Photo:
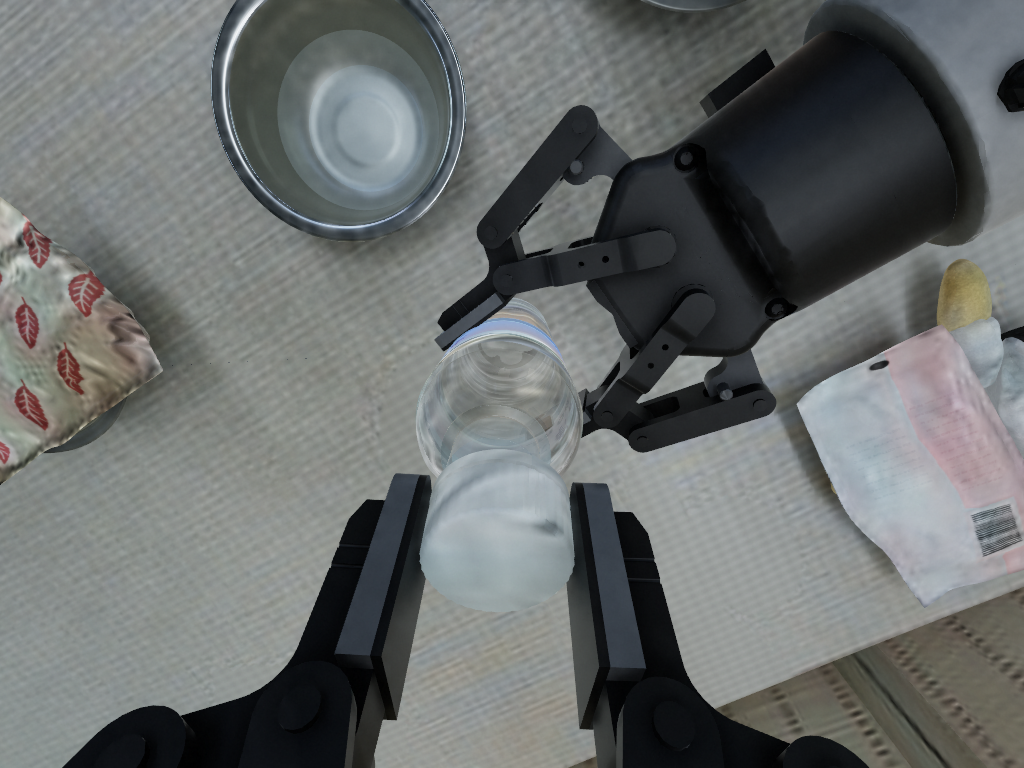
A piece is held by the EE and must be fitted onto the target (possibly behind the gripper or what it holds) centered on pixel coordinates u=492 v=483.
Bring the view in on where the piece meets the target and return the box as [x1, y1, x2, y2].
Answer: [430, 400, 690, 660]
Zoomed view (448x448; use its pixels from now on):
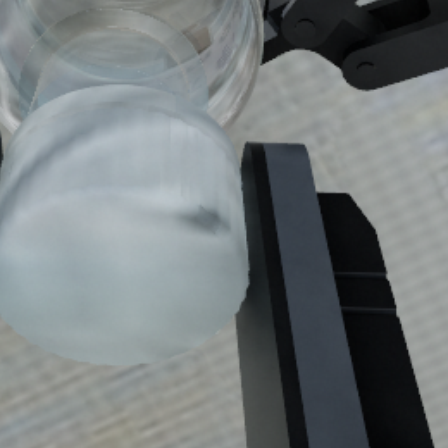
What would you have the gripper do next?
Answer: Tilt the piece's back end 16 degrees to the near side, pivoting on its leading end. Shift the piece 2 mm left and 3 mm to the far side. Then guide it straight on.
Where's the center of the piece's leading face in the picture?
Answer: (121, 179)
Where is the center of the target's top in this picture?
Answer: (108, 143)
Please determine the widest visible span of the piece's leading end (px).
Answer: 238 px
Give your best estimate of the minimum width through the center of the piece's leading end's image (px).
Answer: 175 px
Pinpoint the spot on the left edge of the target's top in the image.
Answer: (22, 135)
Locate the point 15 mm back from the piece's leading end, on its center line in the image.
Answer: (117, 278)
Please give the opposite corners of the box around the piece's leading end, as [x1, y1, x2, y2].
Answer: [1, 84, 239, 259]
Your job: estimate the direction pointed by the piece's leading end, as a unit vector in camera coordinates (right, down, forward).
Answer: [0.01, -0.52, 0.86]
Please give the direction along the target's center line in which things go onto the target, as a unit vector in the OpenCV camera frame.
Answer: [0.02, -0.26, 0.97]
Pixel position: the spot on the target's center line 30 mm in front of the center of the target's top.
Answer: (93, 270)
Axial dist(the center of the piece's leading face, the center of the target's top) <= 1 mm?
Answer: No
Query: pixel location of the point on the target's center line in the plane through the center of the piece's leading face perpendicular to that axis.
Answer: (101, 197)
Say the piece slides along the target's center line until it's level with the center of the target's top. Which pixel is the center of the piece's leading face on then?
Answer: (125, 127)
